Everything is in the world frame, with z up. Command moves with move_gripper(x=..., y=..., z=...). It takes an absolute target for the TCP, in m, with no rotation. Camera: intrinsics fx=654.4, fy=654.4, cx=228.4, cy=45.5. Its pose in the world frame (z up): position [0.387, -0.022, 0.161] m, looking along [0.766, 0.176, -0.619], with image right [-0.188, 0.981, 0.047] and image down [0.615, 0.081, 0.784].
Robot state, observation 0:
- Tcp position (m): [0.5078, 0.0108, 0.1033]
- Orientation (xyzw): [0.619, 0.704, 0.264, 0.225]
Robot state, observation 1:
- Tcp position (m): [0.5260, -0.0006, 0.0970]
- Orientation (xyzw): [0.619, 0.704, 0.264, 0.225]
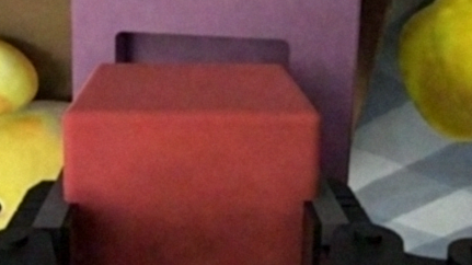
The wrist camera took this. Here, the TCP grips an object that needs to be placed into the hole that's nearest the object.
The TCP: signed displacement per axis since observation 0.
[0.0182, -0.0114, -0.0063]
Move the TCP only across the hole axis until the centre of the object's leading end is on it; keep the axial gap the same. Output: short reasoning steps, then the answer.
Now at [0.5260, -0.0006, 0.0970]
Move by [-0.0030, -0.0006, -0.0027]
x: 0.5260 - 0.0030 = 0.5230
y: -0.0006 - 0.0006 = -0.0012
z: 0.0970 - 0.0027 = 0.0943
=> move_gripper(x=0.5230, y=-0.0012, z=0.0943)
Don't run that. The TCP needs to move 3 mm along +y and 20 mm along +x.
move_gripper(x=0.5460, y=0.0024, z=0.0970)
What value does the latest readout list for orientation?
[0.619, 0.704, 0.264, 0.225]
